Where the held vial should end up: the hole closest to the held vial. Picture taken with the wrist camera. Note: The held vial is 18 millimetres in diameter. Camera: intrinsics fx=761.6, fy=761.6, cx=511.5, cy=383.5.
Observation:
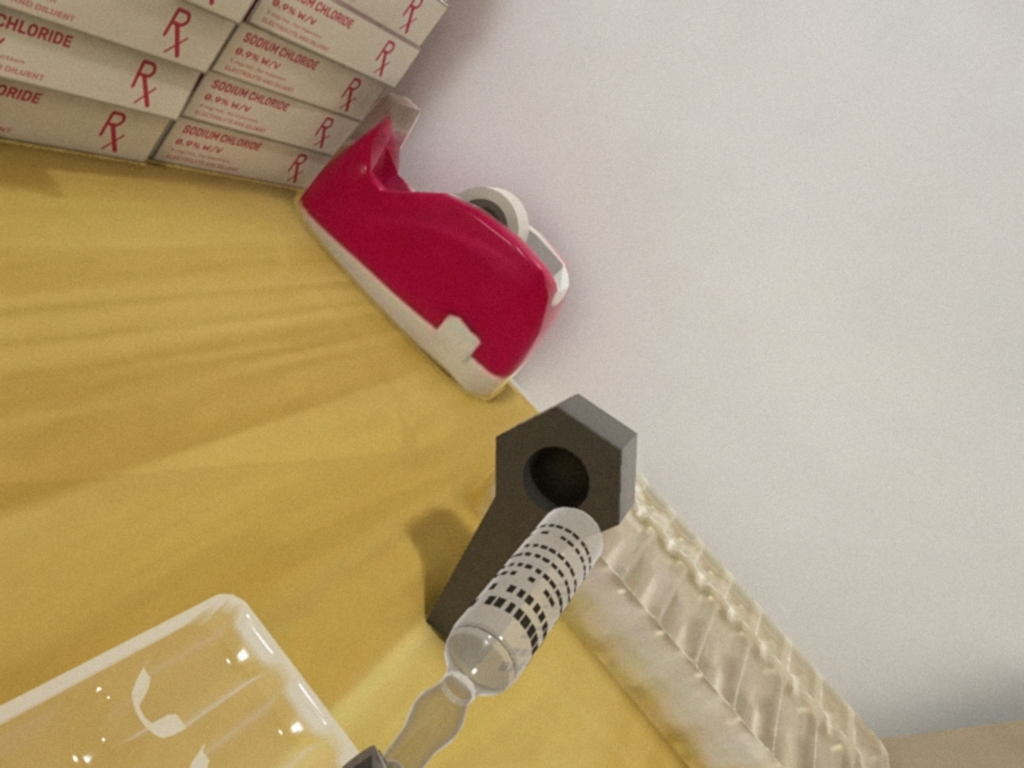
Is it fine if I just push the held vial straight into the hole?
No. Swing the held vial's back end 7° right and 13° up in the image, pivoting on its leading end. Move the held vial 8.1 mm left and 11.8 mm up in the image. Then slide it straight in.
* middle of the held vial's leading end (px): [574, 533]
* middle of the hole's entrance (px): [555, 480]
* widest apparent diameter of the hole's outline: 70 px
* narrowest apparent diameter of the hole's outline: 63 px
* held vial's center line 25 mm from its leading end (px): [534, 586]
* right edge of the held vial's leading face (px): [605, 539]
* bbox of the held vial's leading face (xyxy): [545, 504, 604, 561]
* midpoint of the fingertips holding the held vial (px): [370, 765]
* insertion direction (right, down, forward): [0.36, -0.15, 0.92]
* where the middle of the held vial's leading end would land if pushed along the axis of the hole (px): [582, 524]
